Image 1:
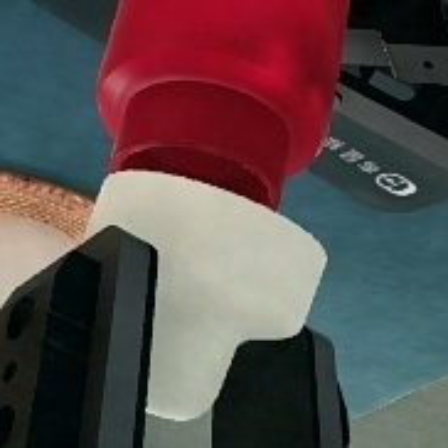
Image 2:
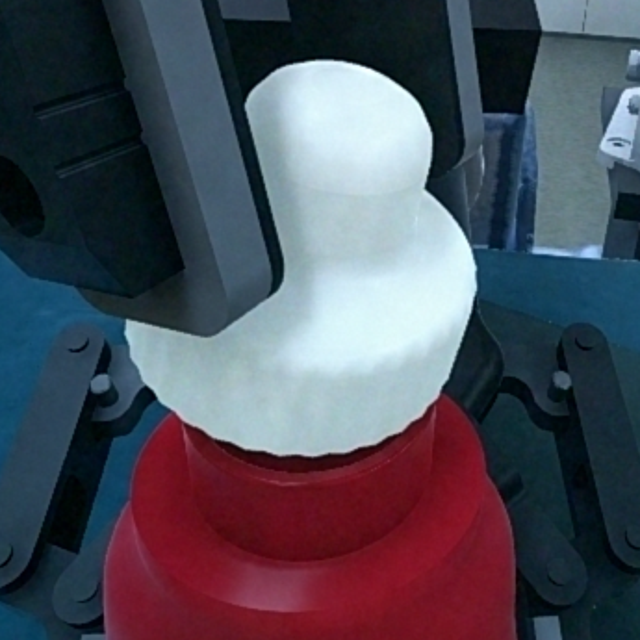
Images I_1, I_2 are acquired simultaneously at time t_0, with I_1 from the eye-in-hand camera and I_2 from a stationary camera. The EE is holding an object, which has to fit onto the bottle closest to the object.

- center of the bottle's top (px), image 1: (194, 189)
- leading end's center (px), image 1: (215, 222)
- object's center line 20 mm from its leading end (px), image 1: (172, 336)
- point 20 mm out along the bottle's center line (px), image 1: (169, 296)
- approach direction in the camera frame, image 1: [0.18, -0.85, 0.50]
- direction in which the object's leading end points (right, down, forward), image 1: [0.33, -0.89, 0.32]
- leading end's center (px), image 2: (298, 318)
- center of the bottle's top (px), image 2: (312, 383)
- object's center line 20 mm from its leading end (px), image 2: (327, 185)
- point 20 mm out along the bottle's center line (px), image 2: (308, 240)
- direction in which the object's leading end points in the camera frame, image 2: [-0.26, 0.79, 0.55]
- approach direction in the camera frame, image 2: [-0.05, 0.88, 0.47]
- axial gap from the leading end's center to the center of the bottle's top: 6.2 mm
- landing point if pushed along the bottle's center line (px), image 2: (300, 358)
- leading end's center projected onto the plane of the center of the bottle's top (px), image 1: (221, 190)
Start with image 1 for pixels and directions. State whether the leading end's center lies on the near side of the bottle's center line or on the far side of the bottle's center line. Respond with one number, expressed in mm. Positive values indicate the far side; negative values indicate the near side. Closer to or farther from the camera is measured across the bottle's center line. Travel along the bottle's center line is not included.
-1.8
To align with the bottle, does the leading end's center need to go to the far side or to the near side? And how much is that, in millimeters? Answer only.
1.8 mm to the far side
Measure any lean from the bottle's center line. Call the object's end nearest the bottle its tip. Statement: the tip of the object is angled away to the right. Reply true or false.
true
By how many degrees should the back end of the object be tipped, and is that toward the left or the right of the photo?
8°, toward the right.
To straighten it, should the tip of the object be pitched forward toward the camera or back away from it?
The tip should be pitched back away from the camera.
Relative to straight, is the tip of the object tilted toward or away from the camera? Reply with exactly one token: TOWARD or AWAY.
TOWARD
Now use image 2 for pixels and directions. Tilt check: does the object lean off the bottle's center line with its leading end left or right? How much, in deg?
10° left
